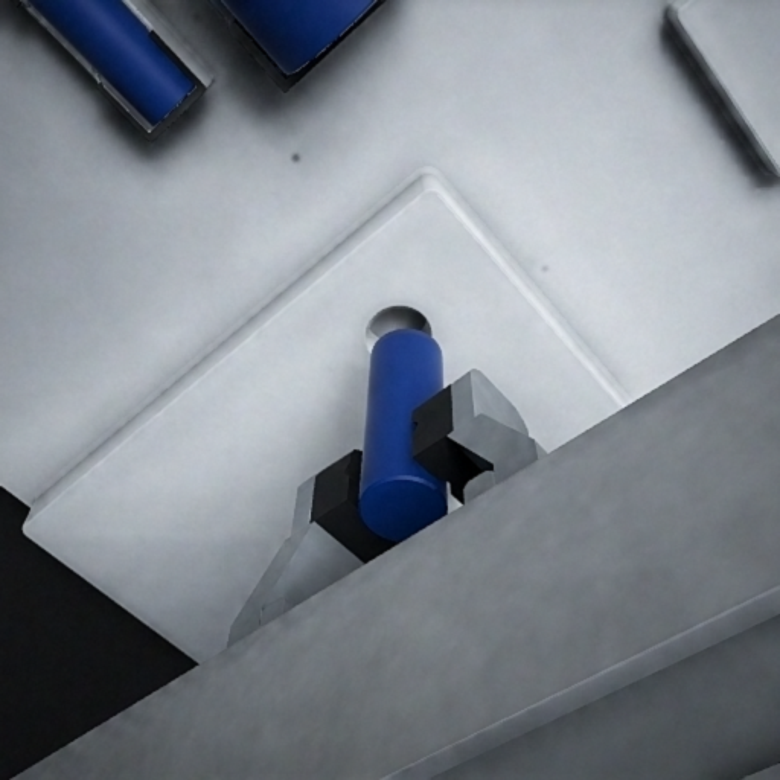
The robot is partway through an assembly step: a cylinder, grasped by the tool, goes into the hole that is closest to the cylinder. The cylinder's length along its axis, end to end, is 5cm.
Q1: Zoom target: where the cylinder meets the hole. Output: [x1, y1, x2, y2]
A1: [210, 210, 630, 630]
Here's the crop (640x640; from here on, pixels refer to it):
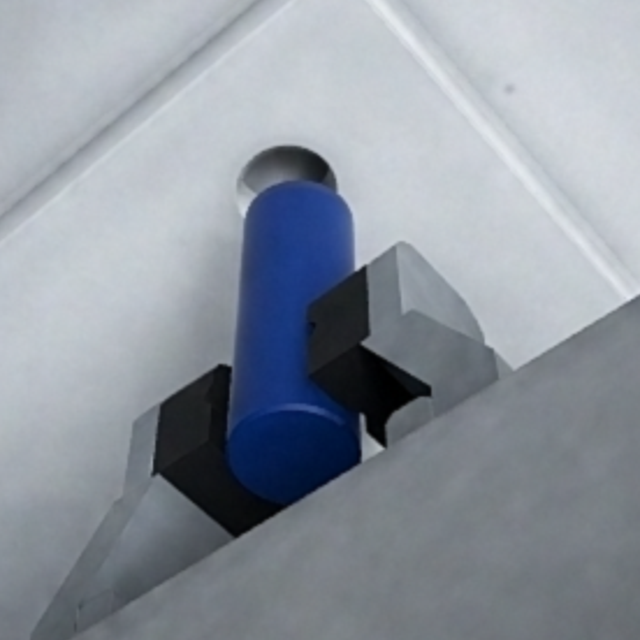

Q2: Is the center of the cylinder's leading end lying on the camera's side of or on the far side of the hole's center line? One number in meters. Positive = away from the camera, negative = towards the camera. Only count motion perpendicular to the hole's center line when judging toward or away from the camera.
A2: -0.0078

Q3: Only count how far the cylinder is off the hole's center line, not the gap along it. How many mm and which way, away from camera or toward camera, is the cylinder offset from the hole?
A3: 7.8 mm toward the camera.

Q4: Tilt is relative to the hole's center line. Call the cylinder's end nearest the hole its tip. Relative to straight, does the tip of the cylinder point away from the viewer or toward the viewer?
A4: toward

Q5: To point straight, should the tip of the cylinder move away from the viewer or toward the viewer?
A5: away

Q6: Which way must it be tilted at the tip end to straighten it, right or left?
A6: left

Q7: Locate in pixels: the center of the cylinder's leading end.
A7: (298, 225)

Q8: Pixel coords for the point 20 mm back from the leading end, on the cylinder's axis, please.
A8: (296, 307)

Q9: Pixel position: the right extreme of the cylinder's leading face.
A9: (354, 221)

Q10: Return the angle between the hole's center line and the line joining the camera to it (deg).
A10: 26

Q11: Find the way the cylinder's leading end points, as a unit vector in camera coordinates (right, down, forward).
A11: [0.03, -0.59, 0.81]

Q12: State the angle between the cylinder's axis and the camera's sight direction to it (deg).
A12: 34

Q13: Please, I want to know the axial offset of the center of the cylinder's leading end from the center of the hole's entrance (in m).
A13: 0.0274

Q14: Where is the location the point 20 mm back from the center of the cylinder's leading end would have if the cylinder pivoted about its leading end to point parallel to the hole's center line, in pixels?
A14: (306, 292)

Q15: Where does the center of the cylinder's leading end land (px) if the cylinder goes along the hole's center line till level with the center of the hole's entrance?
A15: (290, 149)
